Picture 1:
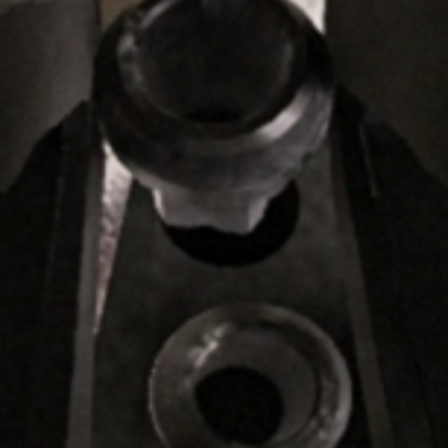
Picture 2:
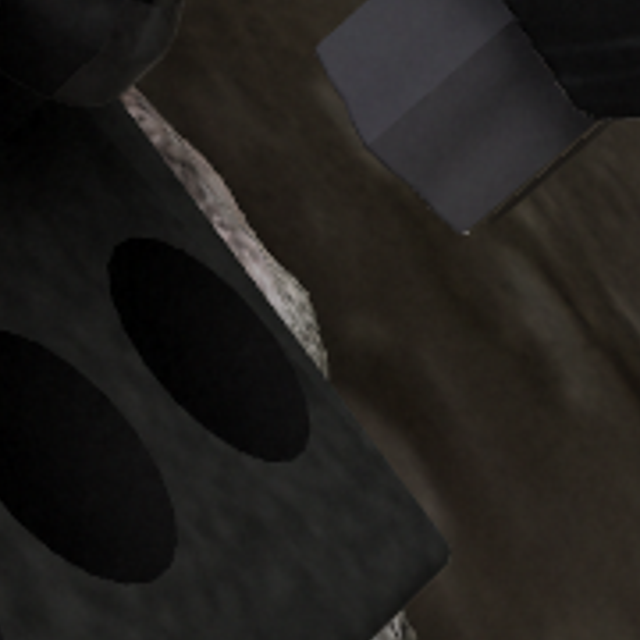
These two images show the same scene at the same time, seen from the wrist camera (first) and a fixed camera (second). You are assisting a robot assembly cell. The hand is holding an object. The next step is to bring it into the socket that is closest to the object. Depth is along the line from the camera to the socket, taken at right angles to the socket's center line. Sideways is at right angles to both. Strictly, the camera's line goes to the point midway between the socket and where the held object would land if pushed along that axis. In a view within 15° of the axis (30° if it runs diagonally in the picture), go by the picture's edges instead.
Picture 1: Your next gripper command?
Swing the object's rear end 4 deg to the right, pivoting on its leading end. Shift the object 2.5 mm to the right and 2.9 mm away from the viewer. Then slide it straight in.
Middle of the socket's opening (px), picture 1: (228, 201)
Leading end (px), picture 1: (215, 167)
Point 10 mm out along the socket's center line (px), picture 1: (235, 175)
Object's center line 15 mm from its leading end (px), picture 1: (213, 115)
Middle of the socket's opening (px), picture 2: (210, 349)
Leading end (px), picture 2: (404, 139)
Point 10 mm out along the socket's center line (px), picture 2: (316, 260)
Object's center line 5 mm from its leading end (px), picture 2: (462, 89)
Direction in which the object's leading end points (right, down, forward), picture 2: [-0.71, 0.58, 0.39]
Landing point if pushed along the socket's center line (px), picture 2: (203, 310)
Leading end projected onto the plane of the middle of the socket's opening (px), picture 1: (204, 216)
